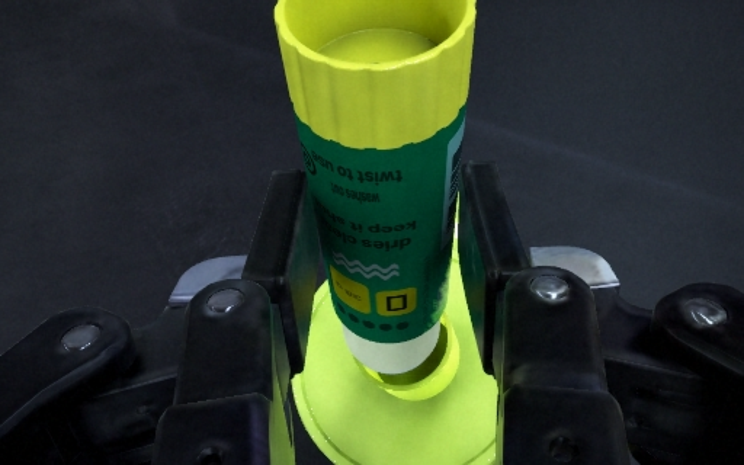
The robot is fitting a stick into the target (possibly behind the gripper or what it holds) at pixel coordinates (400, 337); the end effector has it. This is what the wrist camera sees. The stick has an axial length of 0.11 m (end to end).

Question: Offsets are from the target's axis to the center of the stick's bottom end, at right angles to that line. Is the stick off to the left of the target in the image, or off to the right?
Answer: It's off to the left.

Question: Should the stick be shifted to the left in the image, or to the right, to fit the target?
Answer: It should be shifted to the right.

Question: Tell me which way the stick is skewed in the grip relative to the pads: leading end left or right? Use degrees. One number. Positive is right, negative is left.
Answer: -0.7

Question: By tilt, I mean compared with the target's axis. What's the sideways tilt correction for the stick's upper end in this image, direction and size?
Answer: Left, 8.8°

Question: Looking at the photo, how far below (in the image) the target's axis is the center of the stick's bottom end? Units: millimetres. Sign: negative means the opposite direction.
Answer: 0.1

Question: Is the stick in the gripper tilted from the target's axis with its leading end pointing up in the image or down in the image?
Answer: down

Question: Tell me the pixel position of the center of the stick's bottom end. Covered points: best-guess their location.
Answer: (391, 334)

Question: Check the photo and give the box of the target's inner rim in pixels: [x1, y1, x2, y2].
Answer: [354, 292, 447, 385]

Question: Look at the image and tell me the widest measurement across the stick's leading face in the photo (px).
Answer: 87 px

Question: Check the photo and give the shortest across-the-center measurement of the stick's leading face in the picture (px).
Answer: 78 px

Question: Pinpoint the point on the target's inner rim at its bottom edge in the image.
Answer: (401, 386)

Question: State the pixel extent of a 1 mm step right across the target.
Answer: 3.4

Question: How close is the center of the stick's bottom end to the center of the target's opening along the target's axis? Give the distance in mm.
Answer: Hard to tell from nearly end-on: roughly 0 to 16 mm. A look from the side would settle it.

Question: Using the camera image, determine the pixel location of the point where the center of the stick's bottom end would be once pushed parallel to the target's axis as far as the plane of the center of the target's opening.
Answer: (395, 338)

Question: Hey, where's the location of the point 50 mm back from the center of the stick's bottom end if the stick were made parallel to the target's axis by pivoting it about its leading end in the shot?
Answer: (350, 288)
